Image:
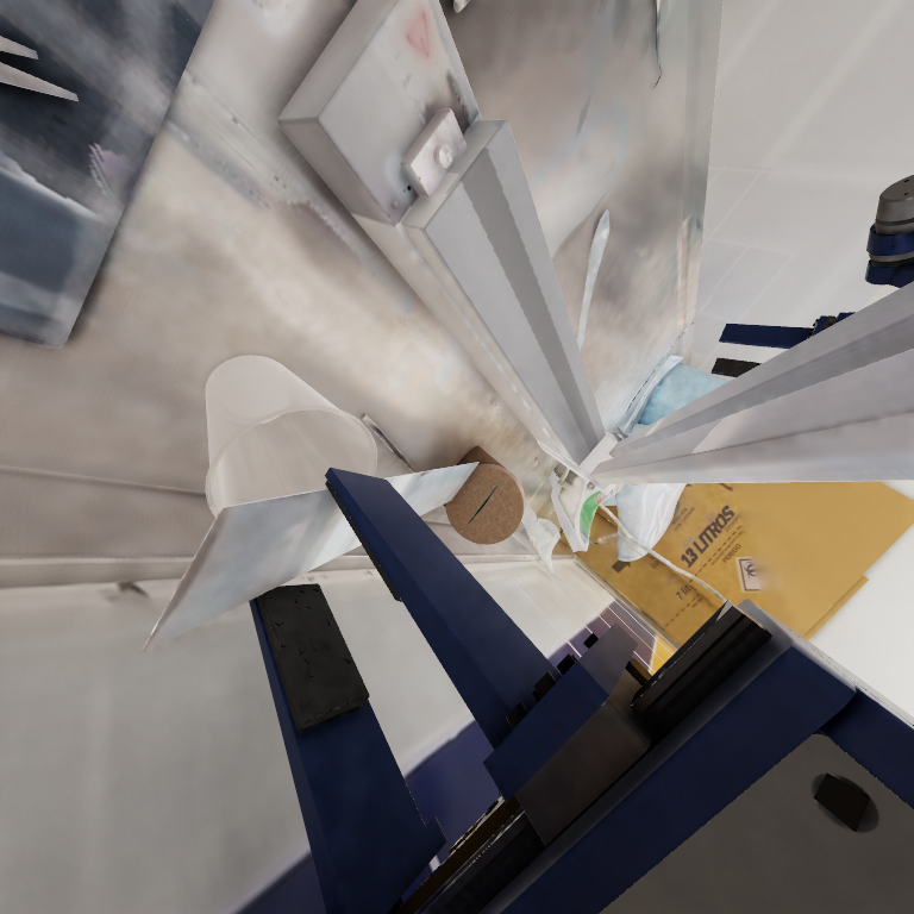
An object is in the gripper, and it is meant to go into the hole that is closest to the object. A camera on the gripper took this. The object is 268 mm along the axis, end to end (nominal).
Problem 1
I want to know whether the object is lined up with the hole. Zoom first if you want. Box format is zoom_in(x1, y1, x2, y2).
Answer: zoom_in(360, 390, 520, 550)
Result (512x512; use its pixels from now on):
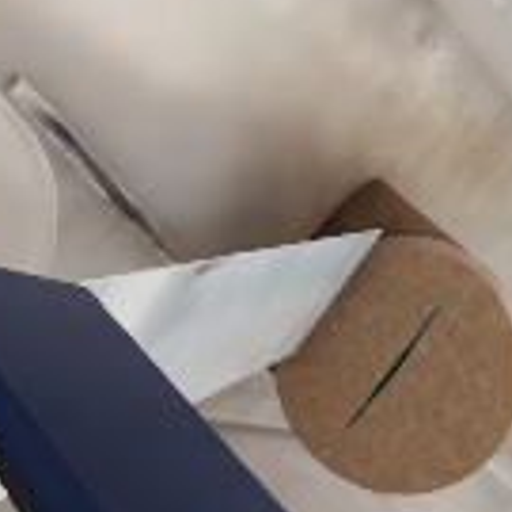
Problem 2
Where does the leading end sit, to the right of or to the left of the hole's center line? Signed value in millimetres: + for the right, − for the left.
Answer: -19
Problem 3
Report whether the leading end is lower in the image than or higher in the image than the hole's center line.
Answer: higher
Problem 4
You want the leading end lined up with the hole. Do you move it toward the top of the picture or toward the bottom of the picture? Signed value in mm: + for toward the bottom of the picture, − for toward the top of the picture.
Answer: 24
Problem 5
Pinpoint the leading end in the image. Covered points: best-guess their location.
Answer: (337, 291)
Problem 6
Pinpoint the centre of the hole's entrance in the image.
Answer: (394, 368)
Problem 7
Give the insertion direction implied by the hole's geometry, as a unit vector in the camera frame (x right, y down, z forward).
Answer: [0.27, -0.04, 0.96]
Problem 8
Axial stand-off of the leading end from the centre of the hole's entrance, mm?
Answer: Hard to tell from this far: about 0 to 10 mm. A closer look would help.
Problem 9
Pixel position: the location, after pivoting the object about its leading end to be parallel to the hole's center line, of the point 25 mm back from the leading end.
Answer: (316, 300)
